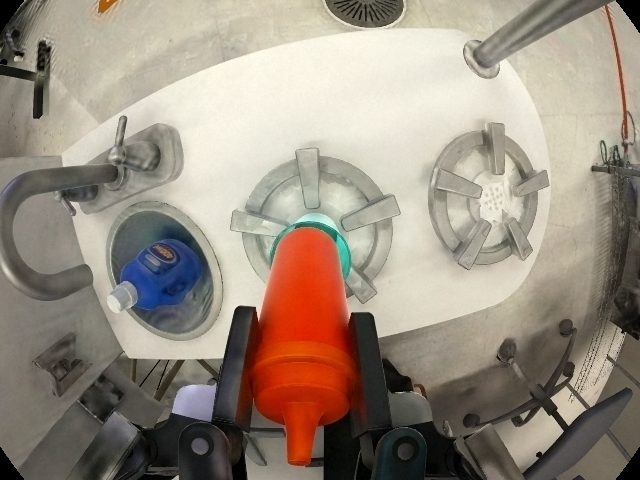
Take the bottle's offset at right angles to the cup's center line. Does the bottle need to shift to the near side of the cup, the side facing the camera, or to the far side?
far

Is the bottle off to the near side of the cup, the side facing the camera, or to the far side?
near

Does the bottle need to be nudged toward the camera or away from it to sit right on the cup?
Away from it

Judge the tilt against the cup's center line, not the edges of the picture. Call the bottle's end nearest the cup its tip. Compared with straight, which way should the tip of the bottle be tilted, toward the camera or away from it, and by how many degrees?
Away from the camera, 11°

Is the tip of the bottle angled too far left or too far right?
Too far left

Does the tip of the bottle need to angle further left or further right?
Further right

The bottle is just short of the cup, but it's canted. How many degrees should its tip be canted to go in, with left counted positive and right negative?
-5°

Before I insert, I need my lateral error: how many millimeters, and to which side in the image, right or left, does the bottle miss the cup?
2.5 mm, left

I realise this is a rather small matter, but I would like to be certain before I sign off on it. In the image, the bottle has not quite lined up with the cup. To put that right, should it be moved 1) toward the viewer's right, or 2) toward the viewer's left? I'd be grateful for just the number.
1
